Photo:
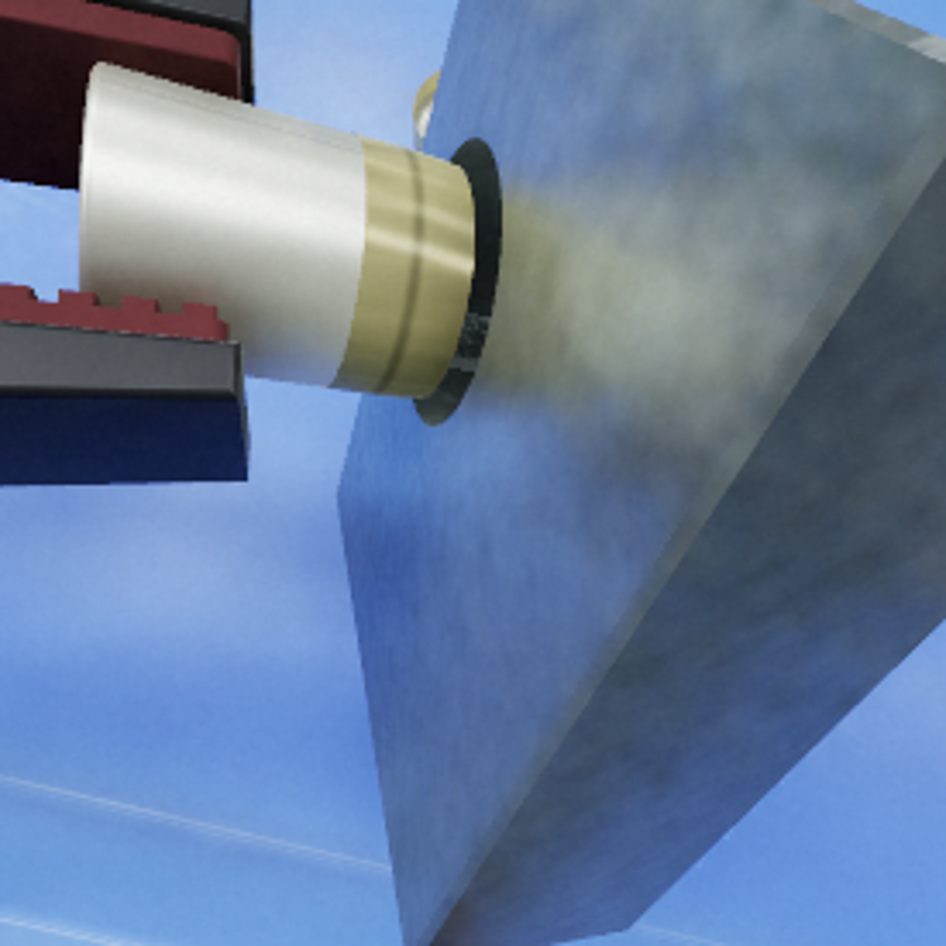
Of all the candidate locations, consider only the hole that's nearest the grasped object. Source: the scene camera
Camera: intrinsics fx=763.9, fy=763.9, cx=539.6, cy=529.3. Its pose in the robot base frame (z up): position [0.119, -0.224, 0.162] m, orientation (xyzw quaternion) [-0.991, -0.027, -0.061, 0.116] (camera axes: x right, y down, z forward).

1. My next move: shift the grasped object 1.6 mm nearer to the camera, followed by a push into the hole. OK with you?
Yes. It's already straight, so go ahead.
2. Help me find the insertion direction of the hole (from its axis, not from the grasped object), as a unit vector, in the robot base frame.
[0.94, 0.08, -0.32]
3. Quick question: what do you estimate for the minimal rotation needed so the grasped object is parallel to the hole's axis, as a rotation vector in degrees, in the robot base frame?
[0, -1, -1]
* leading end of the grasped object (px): (432, 285)
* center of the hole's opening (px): (447, 288)
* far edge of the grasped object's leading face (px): (402, 279)
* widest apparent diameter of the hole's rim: 291 px
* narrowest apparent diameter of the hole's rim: 84 px
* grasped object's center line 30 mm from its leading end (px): (92, 215)
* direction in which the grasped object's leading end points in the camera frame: [0.89, 0.05, 0.45]
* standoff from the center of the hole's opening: 1.1 mm
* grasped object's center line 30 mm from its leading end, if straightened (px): (93, 213)
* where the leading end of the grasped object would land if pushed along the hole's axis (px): (442, 287)
